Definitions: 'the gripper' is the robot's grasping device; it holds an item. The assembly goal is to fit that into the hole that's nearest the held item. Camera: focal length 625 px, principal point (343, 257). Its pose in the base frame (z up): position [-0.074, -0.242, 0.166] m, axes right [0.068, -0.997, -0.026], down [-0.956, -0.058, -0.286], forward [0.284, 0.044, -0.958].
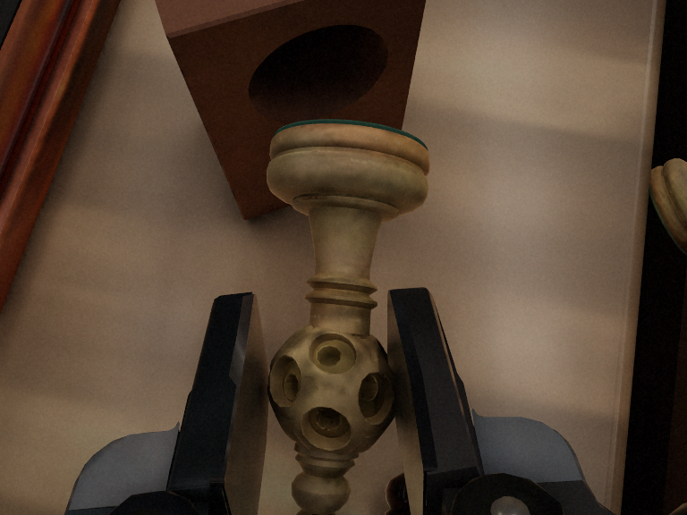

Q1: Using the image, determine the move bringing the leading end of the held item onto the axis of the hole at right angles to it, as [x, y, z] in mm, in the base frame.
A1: [0.1, -0.1, -8.2]

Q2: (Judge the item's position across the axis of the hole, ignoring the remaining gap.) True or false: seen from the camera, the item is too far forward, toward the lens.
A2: True
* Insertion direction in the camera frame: [-0.33, -0.90, 0.28]
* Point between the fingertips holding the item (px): (326, 337)
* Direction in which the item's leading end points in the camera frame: [0.08, -0.99, 0.12]

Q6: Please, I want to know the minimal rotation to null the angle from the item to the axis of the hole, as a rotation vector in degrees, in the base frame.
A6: [-4, 9, 24]

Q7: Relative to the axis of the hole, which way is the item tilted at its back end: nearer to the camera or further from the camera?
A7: Further

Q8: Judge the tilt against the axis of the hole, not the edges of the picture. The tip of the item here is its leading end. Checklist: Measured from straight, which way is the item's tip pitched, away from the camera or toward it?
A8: The tip is pitched 6.5° toward the camera.
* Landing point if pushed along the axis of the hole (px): (315, 53)
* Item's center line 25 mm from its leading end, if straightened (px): (401, 276)

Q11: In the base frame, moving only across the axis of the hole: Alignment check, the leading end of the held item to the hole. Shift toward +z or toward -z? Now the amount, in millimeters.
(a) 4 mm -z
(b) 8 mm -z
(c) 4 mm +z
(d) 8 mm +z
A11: b

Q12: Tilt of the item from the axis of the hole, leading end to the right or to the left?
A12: Right

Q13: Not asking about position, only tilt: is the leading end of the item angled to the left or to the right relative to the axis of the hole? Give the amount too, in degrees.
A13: 25.1° right
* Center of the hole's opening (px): (318, 78)
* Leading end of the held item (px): (350, 145)
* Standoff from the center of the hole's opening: 20 mm
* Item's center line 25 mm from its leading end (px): (338, 288)
